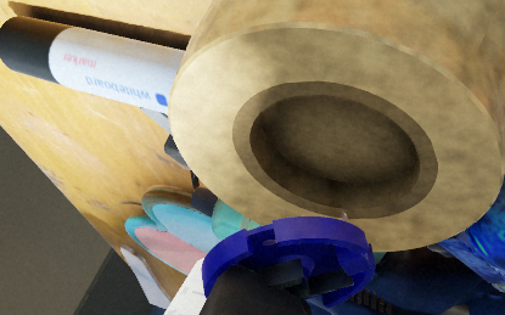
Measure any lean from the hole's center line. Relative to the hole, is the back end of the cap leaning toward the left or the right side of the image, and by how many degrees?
Toward the right side, 22 degrees
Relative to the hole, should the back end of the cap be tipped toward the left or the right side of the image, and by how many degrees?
Toward the left side, 22 degrees
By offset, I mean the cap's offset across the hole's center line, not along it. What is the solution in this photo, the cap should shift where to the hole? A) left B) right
B
